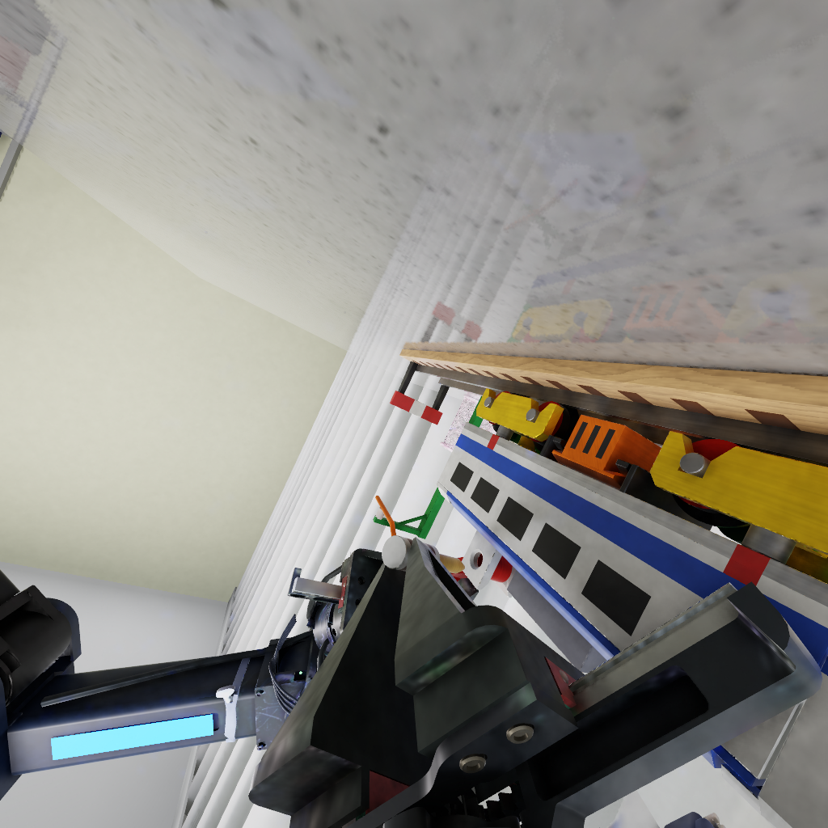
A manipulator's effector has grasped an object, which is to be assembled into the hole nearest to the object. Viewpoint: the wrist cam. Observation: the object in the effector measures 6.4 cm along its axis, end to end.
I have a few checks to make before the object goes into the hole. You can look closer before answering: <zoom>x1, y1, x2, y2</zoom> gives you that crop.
<zoom>390, 540, 490, 640</zoom>
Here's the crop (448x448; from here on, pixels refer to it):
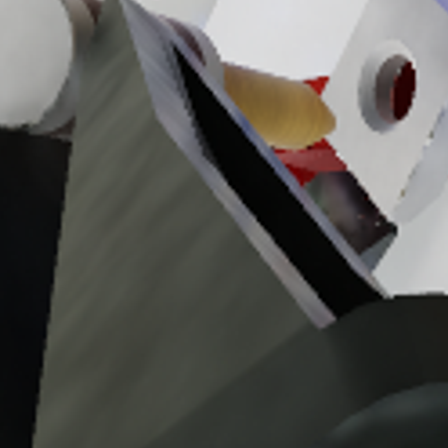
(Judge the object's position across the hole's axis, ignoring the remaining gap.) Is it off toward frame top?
No
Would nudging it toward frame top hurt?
No
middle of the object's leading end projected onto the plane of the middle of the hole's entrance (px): [379, 138]
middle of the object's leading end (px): [325, 122]
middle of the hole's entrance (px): [386, 86]
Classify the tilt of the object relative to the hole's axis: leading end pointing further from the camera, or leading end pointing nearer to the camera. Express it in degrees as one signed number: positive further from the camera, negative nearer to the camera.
23
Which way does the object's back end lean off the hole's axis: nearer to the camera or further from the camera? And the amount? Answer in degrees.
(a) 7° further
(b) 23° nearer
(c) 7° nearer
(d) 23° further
b
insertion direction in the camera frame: [0.83, 0.41, 0.38]
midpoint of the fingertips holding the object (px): [80, 49]
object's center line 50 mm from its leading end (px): [97, 70]
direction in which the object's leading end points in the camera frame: [0.58, 0.42, 0.70]
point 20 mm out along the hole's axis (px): [266, 47]
